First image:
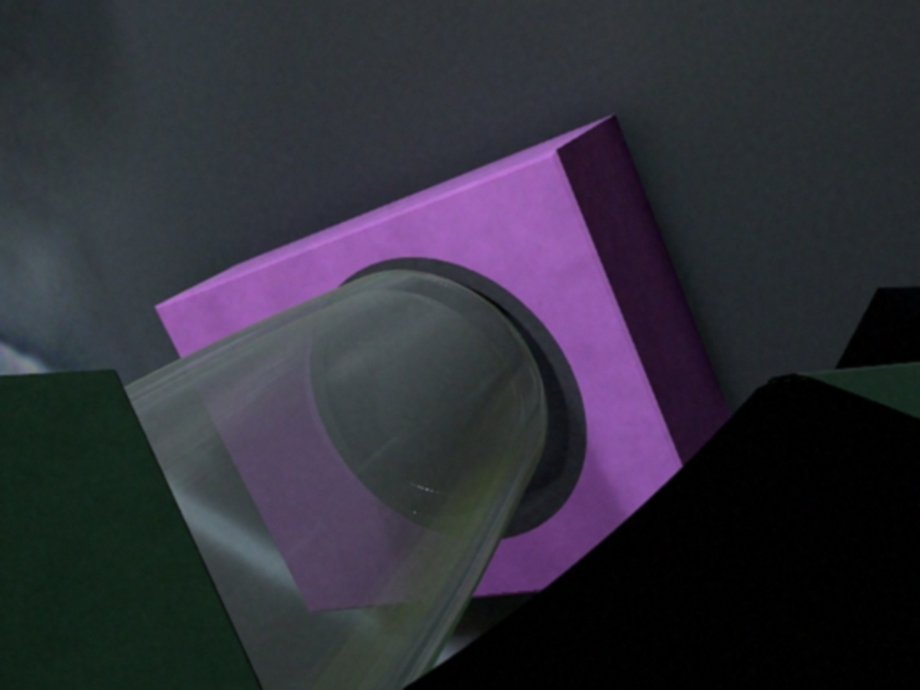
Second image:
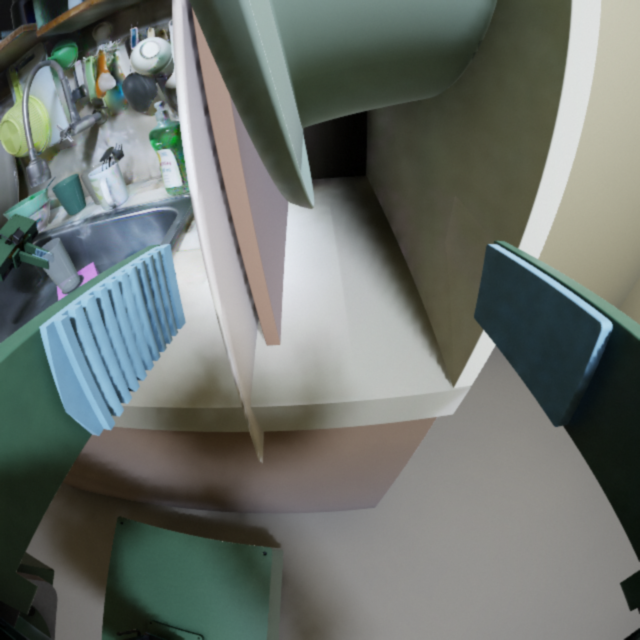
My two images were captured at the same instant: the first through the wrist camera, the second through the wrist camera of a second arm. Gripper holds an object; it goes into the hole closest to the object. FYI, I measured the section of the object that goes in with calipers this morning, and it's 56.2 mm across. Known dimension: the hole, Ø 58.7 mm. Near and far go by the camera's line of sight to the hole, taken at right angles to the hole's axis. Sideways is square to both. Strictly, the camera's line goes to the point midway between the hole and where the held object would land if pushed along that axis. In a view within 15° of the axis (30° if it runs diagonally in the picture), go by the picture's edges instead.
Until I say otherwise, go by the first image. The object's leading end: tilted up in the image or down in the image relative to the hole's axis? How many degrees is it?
up, 1 degree

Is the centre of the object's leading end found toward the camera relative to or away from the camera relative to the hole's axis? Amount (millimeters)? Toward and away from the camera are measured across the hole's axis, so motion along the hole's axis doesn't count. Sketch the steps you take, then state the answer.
The first image: leading end at (430, 388), hole at (439, 406)
The second image: leading end at (71, 284), hole at (72, 284)
Let g be the gap along the axis, d the offset away from the first image's camera, and s the offset downward in the first image
s ≈ -3.9 mm
In the first image it looks -1.0 mm out along the axis: 0.65 g + 0.76 d + 0.01 s = -1.0
In the second image it looks 1.1 mm out along the axis: 0.91 g + 0.09 d + 0.41 s = 1.1
Solving: g = 3.4 mm, d = -4.2 mm
So: toward, 4.2 mm

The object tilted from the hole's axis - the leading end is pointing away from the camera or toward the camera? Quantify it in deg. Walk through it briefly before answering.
If it were straight, the object would be seen about 40° from end-on
It's seen about 39° from end-on
Its back end leans 40 - 39 = 1° toward the camera, so its leading end points away from the camera
So: away, 1 degree

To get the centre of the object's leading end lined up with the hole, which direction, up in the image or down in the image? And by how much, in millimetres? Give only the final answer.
down, 3.9 mm
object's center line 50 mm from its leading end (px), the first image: (293, 518)
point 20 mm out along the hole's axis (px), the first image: (390, 450)
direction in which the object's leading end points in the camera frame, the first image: [0.43, -0.39, 0.81]
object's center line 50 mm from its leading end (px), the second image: (60, 268)
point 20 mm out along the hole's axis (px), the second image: (68, 278)
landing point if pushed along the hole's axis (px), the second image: (72, 286)
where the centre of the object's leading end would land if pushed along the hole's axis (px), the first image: (438, 382)

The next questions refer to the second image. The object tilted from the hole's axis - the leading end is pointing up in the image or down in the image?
up

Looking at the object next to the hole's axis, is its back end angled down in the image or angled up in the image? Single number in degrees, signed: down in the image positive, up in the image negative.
2

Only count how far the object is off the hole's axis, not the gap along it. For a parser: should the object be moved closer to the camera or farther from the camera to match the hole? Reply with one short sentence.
It should be moved farther from the camera.
